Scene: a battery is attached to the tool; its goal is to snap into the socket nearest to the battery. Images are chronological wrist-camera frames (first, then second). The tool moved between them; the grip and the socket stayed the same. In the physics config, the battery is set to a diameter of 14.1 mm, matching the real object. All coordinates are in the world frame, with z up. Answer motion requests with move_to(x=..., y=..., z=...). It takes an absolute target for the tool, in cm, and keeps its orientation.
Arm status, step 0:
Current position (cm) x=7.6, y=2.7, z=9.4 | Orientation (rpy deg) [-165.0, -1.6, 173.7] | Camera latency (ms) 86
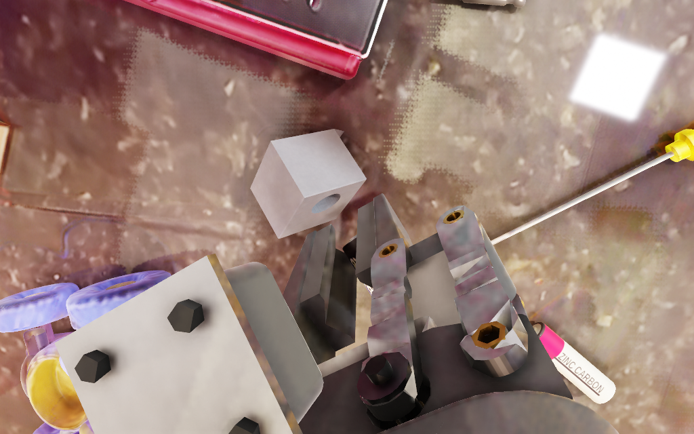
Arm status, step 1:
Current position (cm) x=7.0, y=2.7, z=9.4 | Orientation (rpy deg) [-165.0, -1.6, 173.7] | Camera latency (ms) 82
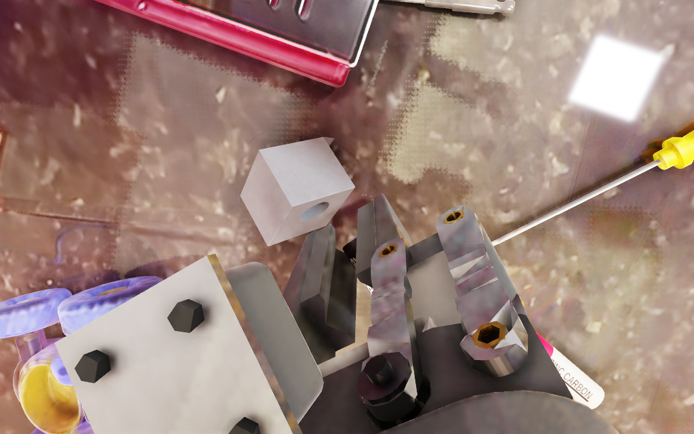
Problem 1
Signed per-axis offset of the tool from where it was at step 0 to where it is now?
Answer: x=-0.6, y=0.0, z=0.0
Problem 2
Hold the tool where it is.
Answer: move_to(x=7.0, y=2.7, z=9.4)
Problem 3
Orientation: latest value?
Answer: [-165.0, -1.6, 173.7]
